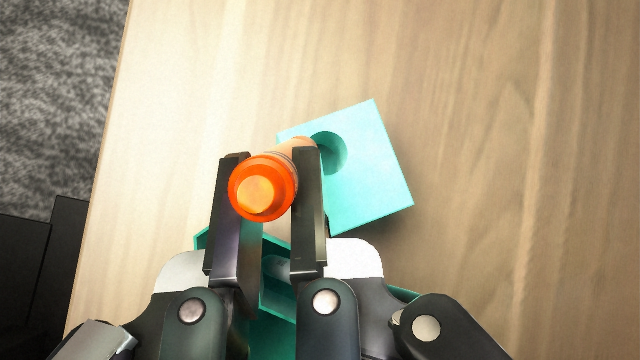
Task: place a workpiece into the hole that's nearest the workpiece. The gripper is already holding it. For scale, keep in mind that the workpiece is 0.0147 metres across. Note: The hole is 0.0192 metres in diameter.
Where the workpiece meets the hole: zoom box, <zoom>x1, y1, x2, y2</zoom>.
<zoom>200, 70, 370, 240</zoom>
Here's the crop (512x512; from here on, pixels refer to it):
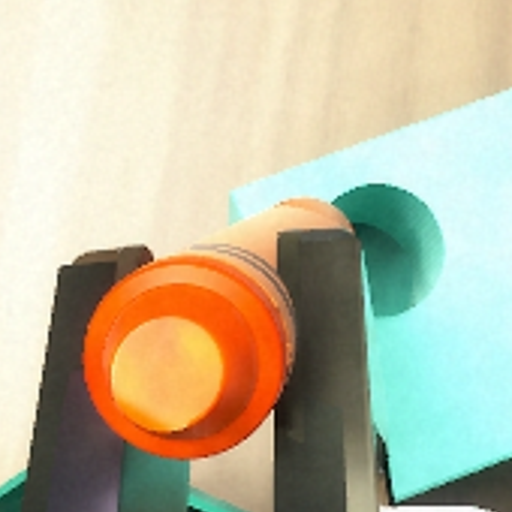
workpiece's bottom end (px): [305, 248]
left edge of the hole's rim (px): [310, 249]
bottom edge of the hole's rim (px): [378, 317]
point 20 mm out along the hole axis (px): [394, 229]
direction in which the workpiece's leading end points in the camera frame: [0.05, -0.12, 0.99]
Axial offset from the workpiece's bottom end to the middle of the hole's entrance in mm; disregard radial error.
Can't tell exactly from nearly end-on: probably 0 to 16 mm. A look from the side would help.
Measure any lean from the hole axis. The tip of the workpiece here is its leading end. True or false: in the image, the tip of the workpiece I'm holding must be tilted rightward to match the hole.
False
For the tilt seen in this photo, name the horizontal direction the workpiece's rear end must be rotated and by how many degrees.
Right, 8°
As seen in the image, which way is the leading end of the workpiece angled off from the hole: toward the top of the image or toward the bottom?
top
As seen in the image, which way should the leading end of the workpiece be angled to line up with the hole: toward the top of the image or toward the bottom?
bottom
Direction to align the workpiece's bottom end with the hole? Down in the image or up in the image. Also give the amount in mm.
0.5 mm up
